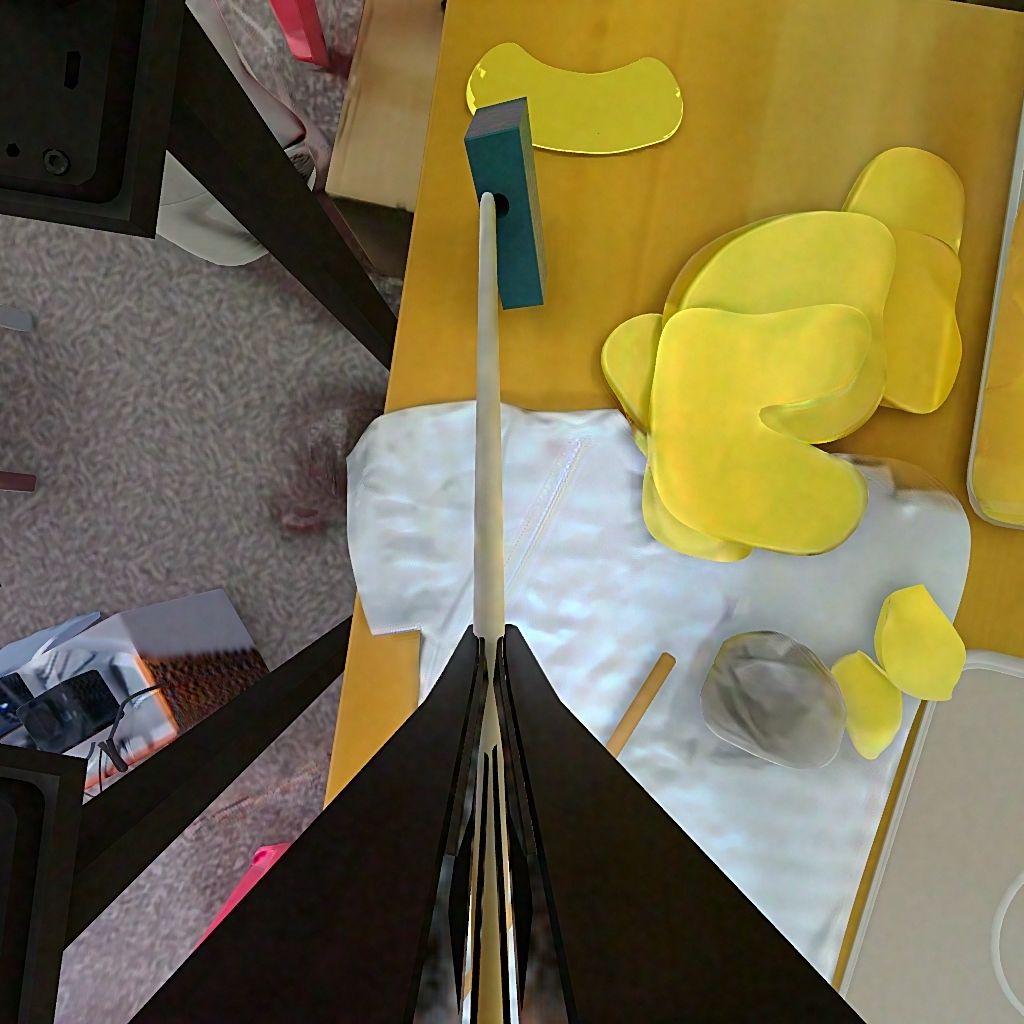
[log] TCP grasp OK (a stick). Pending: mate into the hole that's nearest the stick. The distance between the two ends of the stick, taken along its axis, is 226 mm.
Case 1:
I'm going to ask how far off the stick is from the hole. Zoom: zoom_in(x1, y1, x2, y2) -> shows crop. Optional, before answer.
zoom_in(430, 120, 570, 260)
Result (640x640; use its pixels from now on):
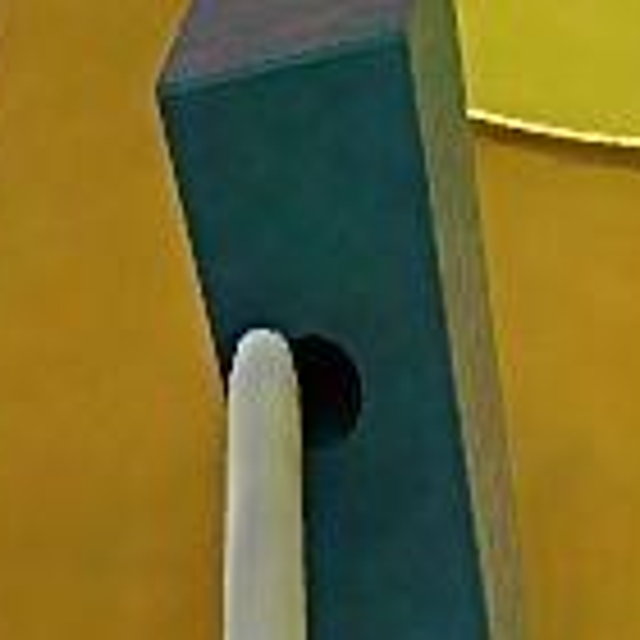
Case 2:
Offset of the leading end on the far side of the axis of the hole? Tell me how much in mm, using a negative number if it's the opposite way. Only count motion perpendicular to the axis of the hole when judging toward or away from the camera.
-4.0
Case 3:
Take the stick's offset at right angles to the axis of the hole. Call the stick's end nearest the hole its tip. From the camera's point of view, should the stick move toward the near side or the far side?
Toward the far side.
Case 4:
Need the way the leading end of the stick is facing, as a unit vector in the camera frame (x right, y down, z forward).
[-0.02, -0.96, 0.27]
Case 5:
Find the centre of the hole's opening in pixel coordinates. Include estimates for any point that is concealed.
x=313, y=394
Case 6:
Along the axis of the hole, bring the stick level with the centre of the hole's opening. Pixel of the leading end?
x=275, y=309
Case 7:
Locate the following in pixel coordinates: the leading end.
x=264, y=348
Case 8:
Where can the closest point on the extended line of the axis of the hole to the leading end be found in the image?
x=303, y=434
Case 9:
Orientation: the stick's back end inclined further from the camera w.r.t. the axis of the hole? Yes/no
Yes
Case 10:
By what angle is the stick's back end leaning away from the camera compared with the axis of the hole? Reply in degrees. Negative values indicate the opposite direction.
11
